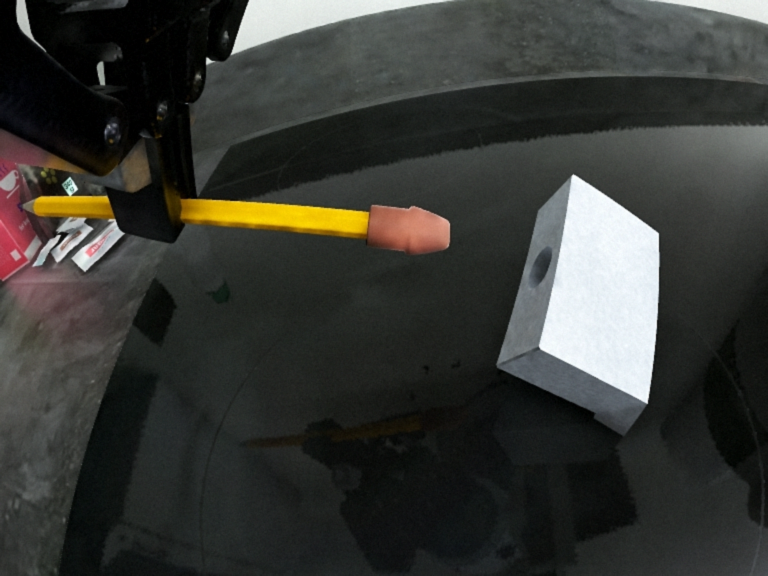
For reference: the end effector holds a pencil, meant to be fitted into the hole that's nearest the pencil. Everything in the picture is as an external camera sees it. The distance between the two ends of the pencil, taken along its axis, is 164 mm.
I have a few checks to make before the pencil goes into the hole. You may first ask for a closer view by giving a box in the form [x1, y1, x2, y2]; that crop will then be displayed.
[230, 10, 630, 410]
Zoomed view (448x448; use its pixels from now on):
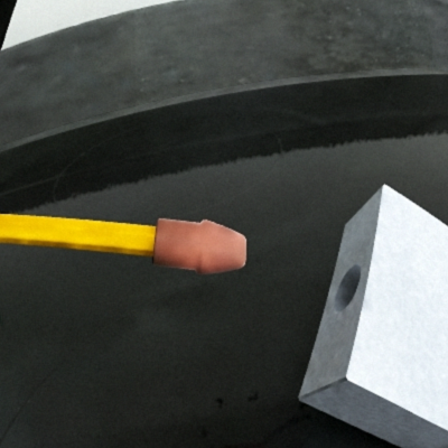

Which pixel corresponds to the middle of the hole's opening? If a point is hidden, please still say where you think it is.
(347,288)

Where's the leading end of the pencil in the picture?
(245,252)

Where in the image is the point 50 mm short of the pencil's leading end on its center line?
(46,231)

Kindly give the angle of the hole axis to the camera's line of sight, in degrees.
69.7°

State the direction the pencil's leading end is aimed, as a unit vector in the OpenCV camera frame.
[0.99, 0.11, 0.02]

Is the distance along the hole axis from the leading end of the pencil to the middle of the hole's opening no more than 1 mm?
No

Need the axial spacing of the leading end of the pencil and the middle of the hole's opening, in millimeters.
29.4 mm

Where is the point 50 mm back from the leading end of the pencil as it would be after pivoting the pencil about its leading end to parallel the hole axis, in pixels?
(67,168)

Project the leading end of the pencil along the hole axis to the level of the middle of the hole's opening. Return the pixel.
(344,304)

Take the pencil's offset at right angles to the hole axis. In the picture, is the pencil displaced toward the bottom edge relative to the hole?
Yes

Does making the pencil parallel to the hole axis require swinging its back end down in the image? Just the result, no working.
No

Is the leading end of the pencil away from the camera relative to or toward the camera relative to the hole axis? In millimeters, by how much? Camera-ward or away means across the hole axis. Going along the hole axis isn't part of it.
Toward, 3.6 mm

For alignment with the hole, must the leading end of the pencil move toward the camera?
No
